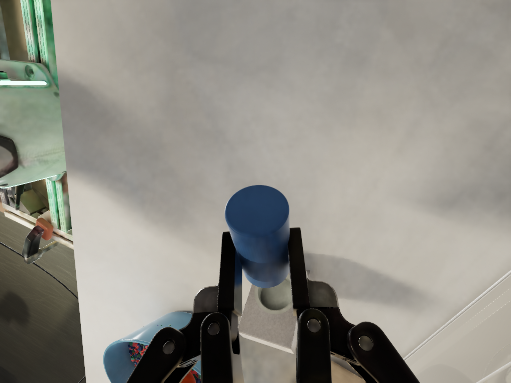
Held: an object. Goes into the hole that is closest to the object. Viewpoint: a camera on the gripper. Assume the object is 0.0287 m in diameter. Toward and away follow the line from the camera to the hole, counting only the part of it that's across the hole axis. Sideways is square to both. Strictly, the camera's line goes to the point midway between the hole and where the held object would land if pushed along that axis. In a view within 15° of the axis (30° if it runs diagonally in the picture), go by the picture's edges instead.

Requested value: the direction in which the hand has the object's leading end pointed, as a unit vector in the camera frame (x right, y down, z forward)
[0.11, 0.65, 0.75]
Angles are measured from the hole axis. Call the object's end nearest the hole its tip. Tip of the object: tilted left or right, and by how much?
Left by 6.1°
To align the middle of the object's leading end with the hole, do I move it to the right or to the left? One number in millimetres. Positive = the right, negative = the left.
-2
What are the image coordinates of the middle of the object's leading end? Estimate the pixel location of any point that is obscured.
(266,265)
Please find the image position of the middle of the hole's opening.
(275,291)
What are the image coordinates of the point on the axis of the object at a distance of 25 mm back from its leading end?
(262,244)
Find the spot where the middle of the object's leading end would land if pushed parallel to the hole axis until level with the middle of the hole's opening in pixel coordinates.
(281,299)
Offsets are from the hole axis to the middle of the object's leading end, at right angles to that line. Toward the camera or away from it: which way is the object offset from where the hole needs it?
Toward
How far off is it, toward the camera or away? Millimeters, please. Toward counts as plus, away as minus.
+8 mm
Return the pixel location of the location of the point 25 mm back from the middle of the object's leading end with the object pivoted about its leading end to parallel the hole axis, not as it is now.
(257,245)
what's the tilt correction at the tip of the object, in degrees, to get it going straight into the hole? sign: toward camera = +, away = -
+2.4°
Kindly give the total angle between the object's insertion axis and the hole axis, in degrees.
6.6 deg
